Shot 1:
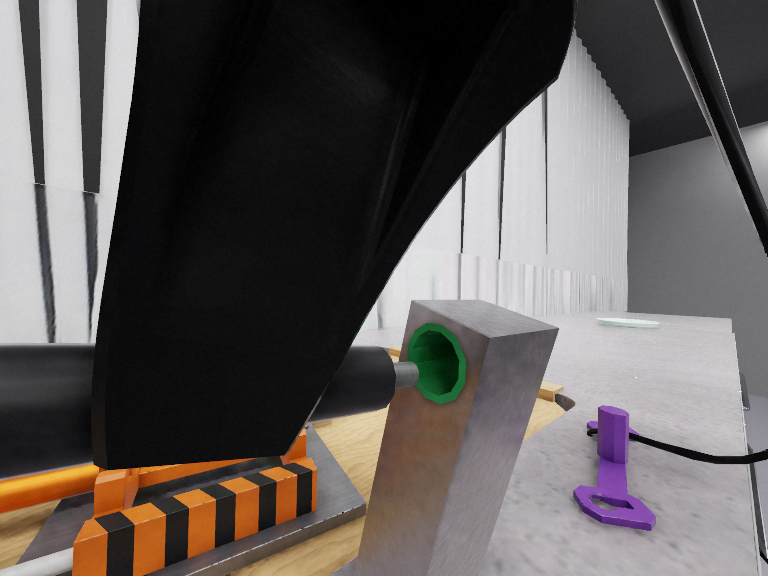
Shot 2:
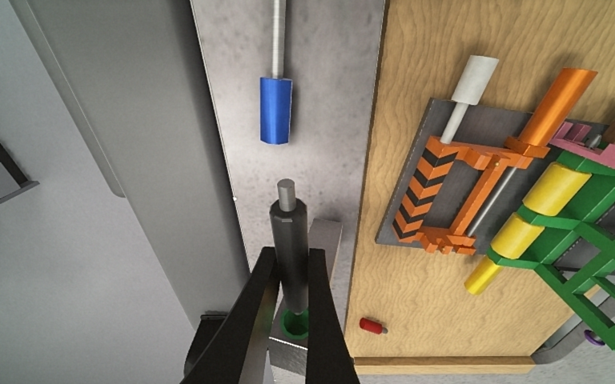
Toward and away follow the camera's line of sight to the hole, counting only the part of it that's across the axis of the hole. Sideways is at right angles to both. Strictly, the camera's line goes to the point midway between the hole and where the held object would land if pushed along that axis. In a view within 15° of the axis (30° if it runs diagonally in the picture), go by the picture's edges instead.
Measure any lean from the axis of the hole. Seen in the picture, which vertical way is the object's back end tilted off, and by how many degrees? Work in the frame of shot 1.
Up, 5°
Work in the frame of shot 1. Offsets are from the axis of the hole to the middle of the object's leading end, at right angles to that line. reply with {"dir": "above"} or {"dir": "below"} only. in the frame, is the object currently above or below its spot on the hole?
{"dir": "below"}
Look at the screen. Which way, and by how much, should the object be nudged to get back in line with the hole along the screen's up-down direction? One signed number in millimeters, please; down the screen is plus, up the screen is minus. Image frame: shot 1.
-2 mm
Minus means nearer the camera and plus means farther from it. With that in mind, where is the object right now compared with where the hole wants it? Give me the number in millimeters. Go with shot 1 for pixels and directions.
+1 mm
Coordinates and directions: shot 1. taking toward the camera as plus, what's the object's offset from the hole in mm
-1 mm
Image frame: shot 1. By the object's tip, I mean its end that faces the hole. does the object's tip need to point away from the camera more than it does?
no
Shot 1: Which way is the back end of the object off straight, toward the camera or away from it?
Toward the camera, by 5°.
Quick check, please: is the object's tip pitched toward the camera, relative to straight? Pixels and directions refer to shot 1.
No
